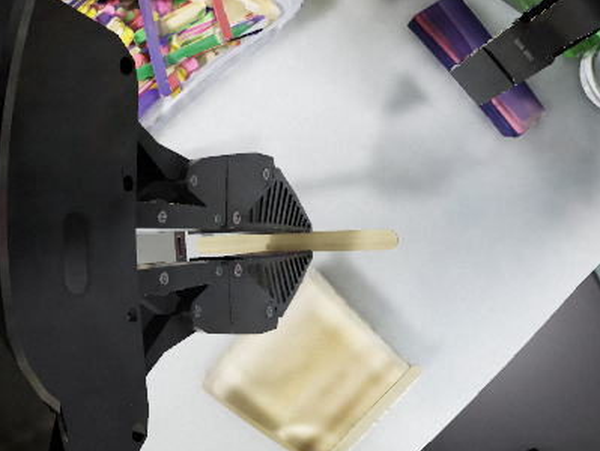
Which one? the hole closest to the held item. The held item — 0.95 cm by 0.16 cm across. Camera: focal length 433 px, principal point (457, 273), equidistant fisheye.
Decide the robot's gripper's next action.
Swing the held item's back end 5 deg nearer to the camera, pivoting on its leading end. Twist it 2 deg clockwise, as seen from its back end. Then guide it straight in.
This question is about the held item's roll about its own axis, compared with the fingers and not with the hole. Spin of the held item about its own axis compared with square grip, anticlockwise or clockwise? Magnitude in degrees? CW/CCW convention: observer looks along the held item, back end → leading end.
Can't tell exactly from this view: somewhere between 4 deg anticlockwise and 35 deg anticlockwise. I'd look again from closer, or from another side.
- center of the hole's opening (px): (179, 246)
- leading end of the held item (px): (197, 245)
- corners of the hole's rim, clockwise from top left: (177, 237), (180, 237), (182, 256), (179, 256)
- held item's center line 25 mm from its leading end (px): (235, 244)
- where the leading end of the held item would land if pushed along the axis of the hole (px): (179, 246)
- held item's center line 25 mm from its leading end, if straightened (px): (232, 244)
